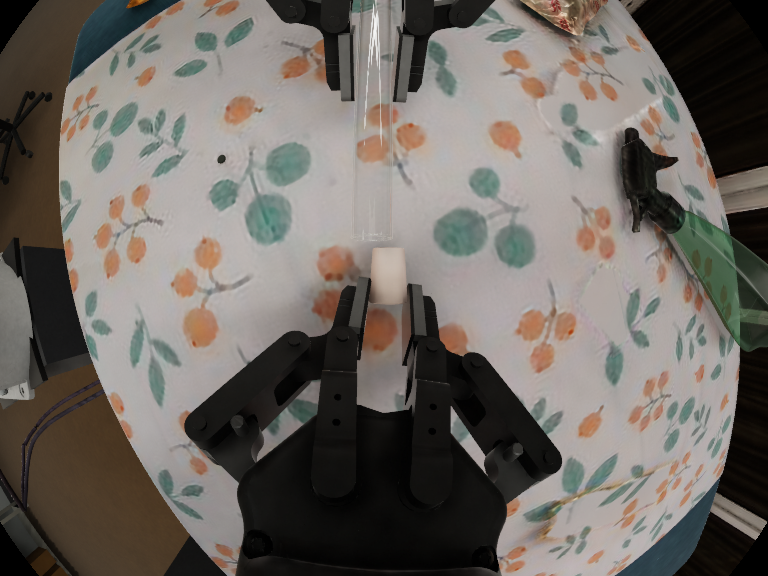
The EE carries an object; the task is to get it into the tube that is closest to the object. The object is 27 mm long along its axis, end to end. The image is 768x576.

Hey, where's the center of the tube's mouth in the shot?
(371, 238)
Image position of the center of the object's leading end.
(388, 248)
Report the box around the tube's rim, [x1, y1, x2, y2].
[353, 236, 390, 241]
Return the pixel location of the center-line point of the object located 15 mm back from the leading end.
(388, 278)
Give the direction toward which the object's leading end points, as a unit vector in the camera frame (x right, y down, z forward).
[0.01, -1.00, -0.07]
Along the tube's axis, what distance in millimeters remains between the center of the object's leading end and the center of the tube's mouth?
3.3 mm
